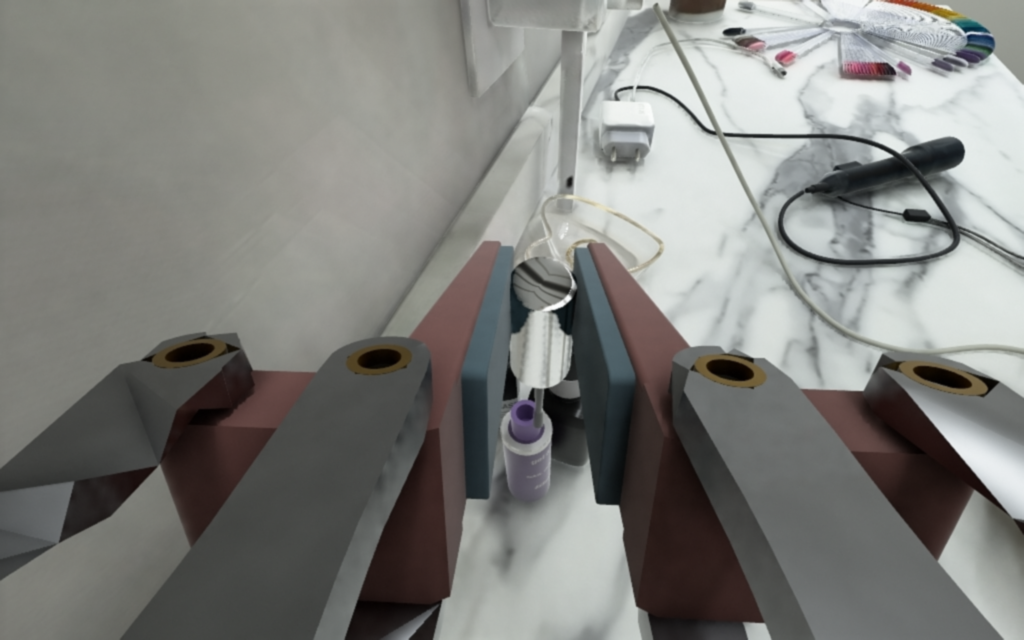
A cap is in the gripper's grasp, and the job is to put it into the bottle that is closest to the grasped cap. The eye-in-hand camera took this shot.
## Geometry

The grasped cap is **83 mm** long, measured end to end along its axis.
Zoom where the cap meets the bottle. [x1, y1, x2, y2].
[480, 330, 610, 460]
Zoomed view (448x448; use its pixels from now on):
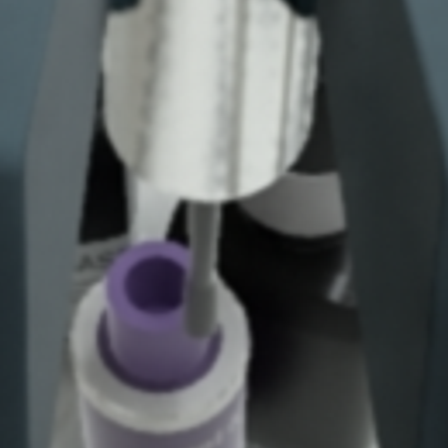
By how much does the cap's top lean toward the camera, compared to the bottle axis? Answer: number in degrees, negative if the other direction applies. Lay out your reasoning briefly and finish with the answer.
Lower end at (200, 320)
50 mm back along its center line: (207, 94)
If it were straight, that would be at (197, 9)
The difference has a component of 79.2 px toward the camera
At about 9.81 px/mm, that's 79.2 / 9.81 = 8.1 mm
Its top leans asin(8.1 / 50) = 9° that way, so its lower end points away from the camera
Final answer: 9
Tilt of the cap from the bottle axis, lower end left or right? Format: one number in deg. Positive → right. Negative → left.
-1
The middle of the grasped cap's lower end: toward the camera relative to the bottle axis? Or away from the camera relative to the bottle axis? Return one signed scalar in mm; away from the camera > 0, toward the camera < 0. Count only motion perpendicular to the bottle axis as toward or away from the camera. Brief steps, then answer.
Lower end at (200, 320), bottle at (157, 284)
Gap along the axis ≈ 1.7 mm
Pushed straight in, it lands at (200, 329)
Its miss has a component of 45.2 px toward the camera
Scale that way ≈ 8.35 px/mm
Offset = 45.2 / 8.35 = 5.4 mm
Final answer: -5.4
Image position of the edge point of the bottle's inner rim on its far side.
(156, 255)
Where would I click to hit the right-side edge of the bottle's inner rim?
(190, 284)
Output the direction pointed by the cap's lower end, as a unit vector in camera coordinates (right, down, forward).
[0.04, 0.54, 0.84]
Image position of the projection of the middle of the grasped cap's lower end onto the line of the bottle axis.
(156, 276)
